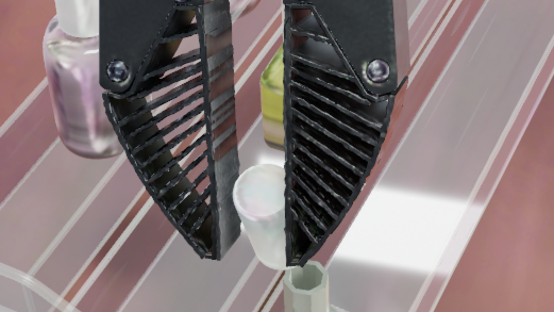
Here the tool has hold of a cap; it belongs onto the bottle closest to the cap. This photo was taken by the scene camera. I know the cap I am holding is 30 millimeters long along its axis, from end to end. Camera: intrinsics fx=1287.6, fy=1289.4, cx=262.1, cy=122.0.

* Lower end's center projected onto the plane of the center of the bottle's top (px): (284, 261)
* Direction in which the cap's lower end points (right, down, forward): [0.18, 0.50, 0.85]
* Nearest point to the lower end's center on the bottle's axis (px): (305, 256)
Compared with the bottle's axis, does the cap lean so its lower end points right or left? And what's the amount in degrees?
8° right
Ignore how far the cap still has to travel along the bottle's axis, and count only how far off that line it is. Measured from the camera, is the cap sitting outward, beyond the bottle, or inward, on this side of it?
Outward
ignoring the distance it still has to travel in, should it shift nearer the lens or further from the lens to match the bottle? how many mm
nearer the lens, 5 mm
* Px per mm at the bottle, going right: 3.8
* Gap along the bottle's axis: 8 mm
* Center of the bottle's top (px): (305, 277)
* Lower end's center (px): (283, 241)
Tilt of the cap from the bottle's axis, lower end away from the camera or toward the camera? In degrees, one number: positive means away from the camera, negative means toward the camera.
15
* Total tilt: 17°
